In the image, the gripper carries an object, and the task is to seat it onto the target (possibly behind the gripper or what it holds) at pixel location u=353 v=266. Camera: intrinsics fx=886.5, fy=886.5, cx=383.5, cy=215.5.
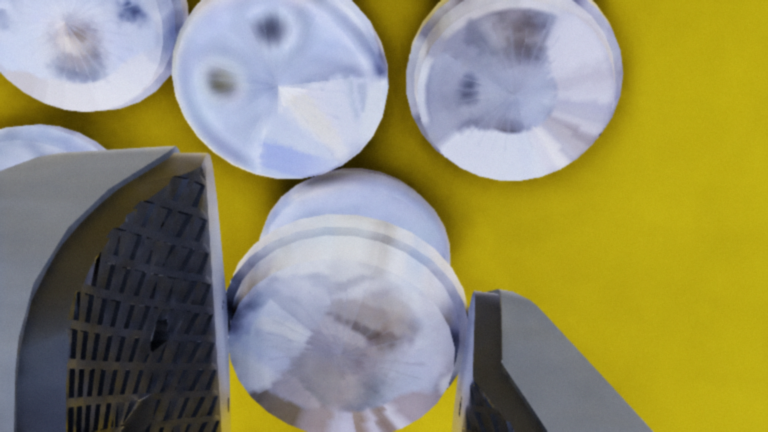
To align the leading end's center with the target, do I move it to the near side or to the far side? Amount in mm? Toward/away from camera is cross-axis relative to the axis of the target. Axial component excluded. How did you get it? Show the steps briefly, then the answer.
Leading end at (347, 315), target at (353, 266)
Gap along the axis ≈ 22.0 mm
Pushed straight on, it lands at (365, 210)
Its miss has a component of 57.9 px to the near side
Scale that way ≈ 6.37 px/mm
Offset = 57.9 / 6.37 = 9.1 mm
Answer: far side, 9.1 mm
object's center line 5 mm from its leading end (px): (342, 345)
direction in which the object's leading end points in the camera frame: [0.07, -0.51, 0.86]
